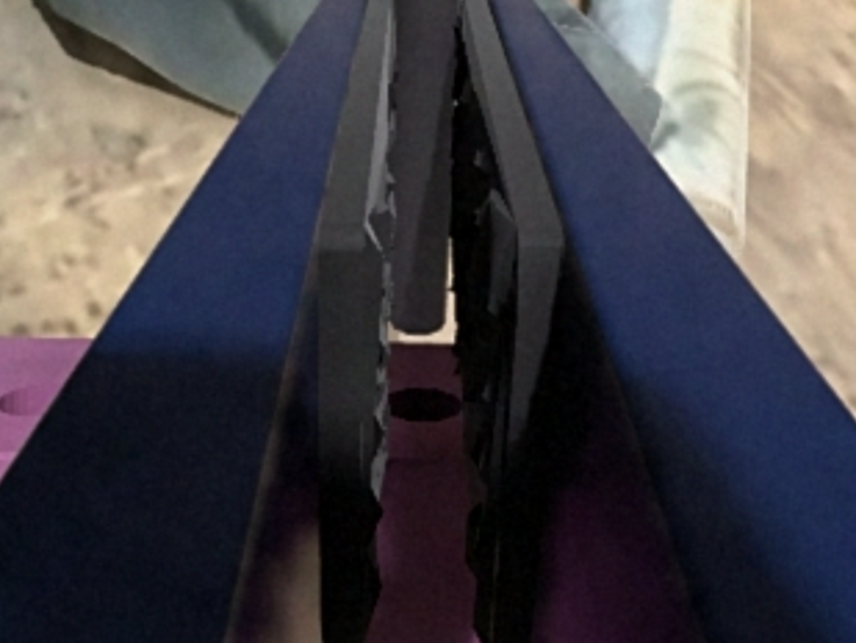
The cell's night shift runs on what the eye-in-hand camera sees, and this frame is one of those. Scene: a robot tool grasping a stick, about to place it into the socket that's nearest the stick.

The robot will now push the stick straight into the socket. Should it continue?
Not yet. Tilt the stick's back end 13° away from the camera, pivoting on its leading end. Shift the stick 4.1 mm away from the camera. Then push it straight in.
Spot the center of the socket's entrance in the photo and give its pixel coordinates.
(421, 404)
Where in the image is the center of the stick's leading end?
(417, 320)
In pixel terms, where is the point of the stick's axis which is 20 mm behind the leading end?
(423, 138)
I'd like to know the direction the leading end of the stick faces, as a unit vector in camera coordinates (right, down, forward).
[-0.01, 0.95, 0.31]
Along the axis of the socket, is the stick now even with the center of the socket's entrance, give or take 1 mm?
No
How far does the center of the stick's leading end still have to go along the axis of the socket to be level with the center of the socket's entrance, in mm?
10.5 mm
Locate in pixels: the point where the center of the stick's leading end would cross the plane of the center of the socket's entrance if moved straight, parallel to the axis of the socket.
(416, 419)
